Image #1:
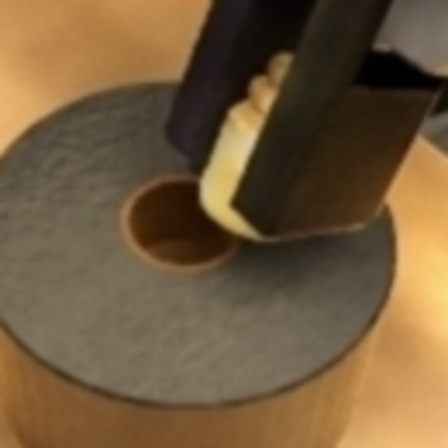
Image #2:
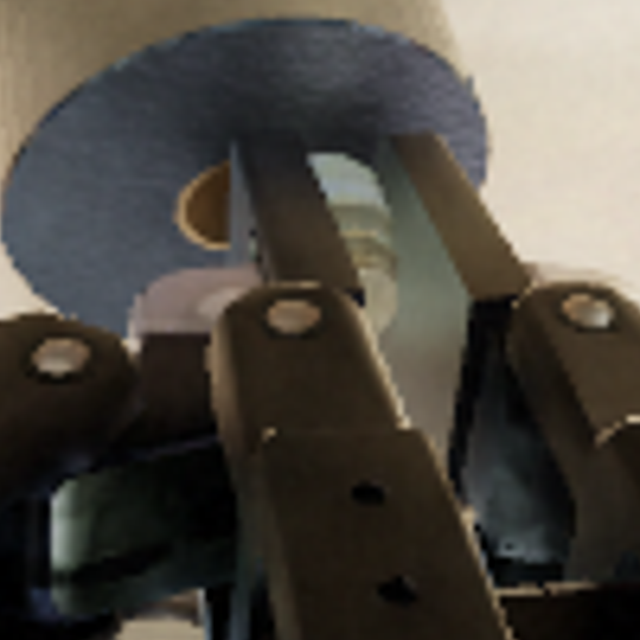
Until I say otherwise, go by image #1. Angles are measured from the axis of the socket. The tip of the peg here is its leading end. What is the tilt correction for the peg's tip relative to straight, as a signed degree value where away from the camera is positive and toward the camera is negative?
+18.4°

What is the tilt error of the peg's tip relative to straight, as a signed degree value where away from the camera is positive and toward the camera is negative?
-18.4°

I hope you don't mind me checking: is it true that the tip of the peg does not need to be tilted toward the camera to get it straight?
Yes

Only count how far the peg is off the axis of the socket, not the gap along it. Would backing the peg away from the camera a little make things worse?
No

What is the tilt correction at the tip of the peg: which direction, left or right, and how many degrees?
Right, 13.8°

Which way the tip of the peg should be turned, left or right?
It should be turned to the right.

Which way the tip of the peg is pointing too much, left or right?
It points too much to the left.

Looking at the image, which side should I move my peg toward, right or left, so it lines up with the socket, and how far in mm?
Left, 8 mm

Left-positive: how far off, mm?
-8 mm

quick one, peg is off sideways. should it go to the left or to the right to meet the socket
to the left
